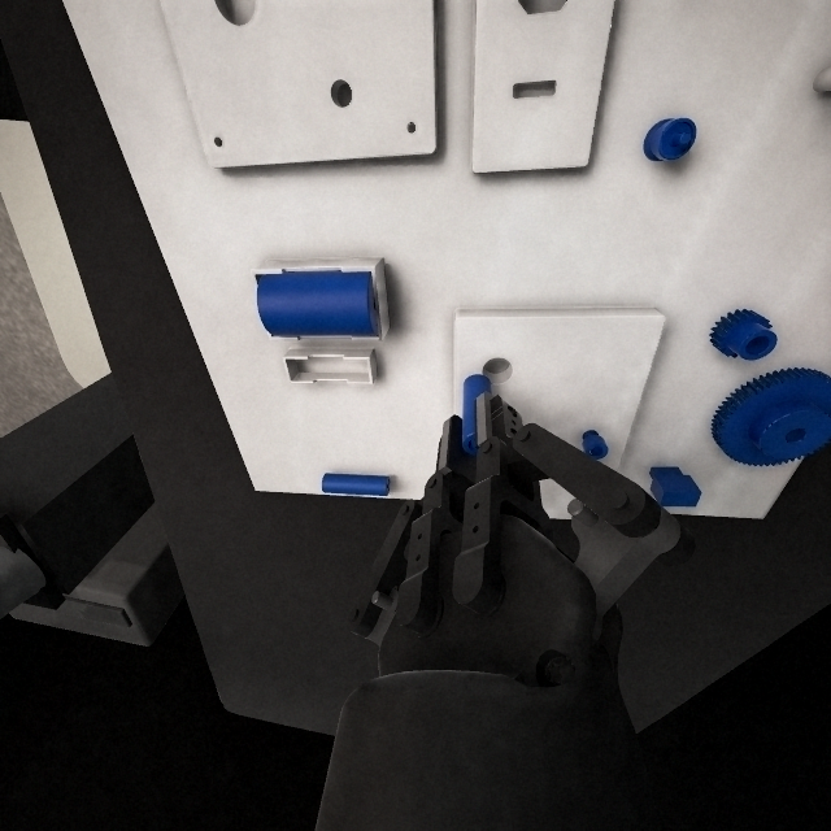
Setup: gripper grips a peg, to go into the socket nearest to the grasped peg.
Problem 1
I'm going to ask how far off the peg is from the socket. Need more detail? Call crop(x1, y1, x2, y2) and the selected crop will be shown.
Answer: crop(400, 320, 530, 450)
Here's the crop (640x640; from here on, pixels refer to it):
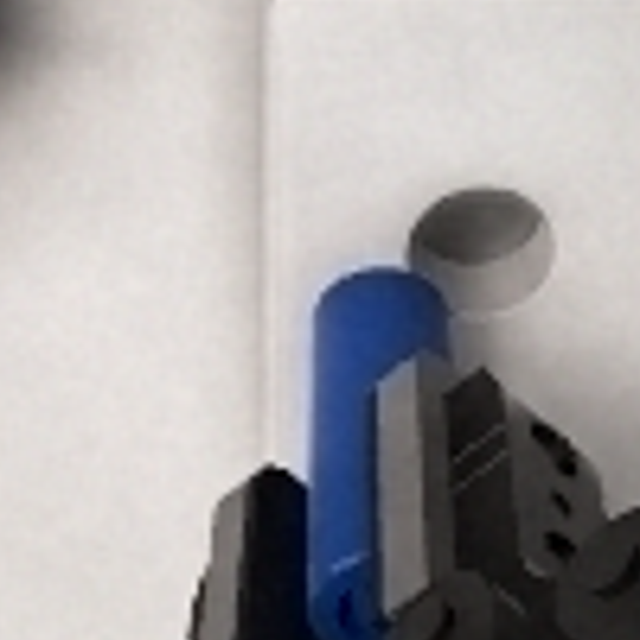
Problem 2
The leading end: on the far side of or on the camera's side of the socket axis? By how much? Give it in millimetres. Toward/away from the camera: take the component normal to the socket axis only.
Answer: 6 mm to the far side
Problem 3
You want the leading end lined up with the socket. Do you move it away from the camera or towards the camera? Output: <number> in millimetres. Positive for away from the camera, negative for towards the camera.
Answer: -6
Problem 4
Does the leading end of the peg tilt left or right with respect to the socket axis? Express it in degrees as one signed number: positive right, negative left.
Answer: 0
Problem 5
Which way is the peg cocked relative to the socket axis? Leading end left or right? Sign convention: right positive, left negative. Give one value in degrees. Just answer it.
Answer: 0
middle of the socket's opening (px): (481, 254)
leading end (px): (380, 322)
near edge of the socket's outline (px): (478, 188)
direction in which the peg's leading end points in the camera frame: [0.10, -0.65, 0.75]
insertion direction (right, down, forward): [0.12, -0.56, 0.82]
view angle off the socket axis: 27°
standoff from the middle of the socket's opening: 3 mm
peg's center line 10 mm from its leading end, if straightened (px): (381, 365)
